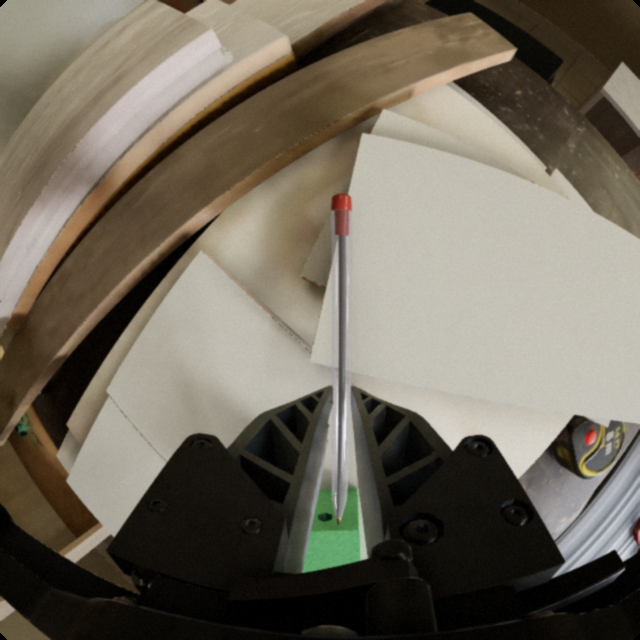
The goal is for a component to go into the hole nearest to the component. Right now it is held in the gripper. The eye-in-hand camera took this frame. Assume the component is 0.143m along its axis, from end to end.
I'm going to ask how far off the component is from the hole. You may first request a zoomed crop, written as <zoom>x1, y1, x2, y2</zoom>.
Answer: <zoom>290, 470, 390, 570</zoom>
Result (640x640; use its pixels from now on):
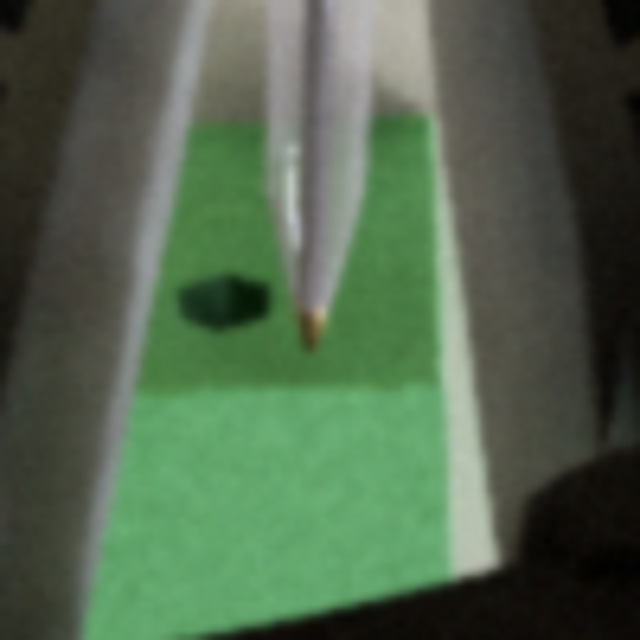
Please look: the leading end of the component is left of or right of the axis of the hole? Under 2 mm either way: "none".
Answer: right
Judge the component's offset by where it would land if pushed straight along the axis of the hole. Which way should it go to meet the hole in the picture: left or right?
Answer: Left
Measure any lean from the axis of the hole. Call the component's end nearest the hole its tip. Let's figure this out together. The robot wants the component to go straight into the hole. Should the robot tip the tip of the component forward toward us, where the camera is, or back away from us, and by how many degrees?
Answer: Forward toward us, 12 degrees.
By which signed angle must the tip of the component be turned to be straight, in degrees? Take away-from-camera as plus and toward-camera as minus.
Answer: -12°
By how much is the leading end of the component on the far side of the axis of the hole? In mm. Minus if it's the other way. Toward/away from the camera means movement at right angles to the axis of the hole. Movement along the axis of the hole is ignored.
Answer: -8.8
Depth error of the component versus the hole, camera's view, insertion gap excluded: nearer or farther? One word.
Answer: nearer
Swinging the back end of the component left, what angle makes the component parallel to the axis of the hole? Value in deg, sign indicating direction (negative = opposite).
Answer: 4
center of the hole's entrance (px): (223, 302)
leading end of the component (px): (310, 351)
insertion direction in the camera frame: [0.08, 1.00, -0.02]
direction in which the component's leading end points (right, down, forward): [0.01, 0.98, 0.19]
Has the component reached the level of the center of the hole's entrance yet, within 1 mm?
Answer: yes
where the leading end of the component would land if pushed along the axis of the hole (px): (310, 357)
